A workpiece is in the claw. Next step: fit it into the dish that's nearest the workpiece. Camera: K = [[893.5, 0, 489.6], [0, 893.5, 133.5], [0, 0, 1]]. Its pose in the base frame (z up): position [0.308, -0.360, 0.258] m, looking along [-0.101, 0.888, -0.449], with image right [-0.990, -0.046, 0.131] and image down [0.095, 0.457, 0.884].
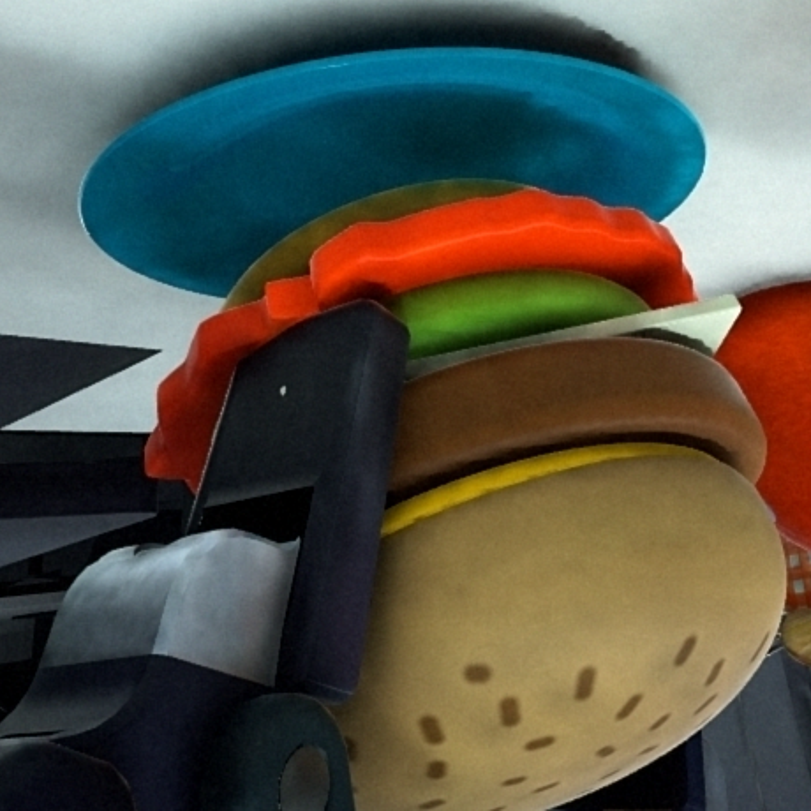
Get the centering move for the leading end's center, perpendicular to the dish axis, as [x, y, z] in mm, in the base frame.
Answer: [-0.3, 1.2, 0.0]
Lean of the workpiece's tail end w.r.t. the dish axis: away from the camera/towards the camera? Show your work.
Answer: If it were straight, the workpiece would be seen about 73° from end-on
It's seen about 57° from end-on
Its tail end leans 73 - 57 = 16° towards the camera, so its leading end points away from the camera
So: Towards
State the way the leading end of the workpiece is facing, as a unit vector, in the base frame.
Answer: [0.14, 0.29, -0.95]
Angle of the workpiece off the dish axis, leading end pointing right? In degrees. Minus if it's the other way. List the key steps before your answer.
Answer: Leading end at (413, 302)
50 mm back along its center line: (506, 643)
If it were straight, that would be at (448, 669)
The difference has a component of 56.8 px right
At about 7.98 px/mm, that's 56.8 / 7.98 = 7.1 mm
Its tail end leans asin(7.1 / 50) = 8° that way, so its leading end points left
So: -8
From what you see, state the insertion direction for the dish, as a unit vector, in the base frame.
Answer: [0.00, 0.00, -1.00]
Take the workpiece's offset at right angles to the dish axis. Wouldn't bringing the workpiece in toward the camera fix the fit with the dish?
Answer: No
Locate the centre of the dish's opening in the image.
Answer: (407, 215)
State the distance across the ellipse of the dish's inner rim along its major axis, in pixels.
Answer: 569 px
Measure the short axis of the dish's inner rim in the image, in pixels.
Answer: 218 px
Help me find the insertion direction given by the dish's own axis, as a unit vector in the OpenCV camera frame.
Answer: [-0.13, -0.88, 0.45]
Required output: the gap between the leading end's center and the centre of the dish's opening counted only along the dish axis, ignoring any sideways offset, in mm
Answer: 15.2 mm
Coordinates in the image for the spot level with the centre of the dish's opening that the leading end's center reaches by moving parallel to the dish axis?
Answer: (405, 212)
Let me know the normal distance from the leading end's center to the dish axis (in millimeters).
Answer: 1.3 mm
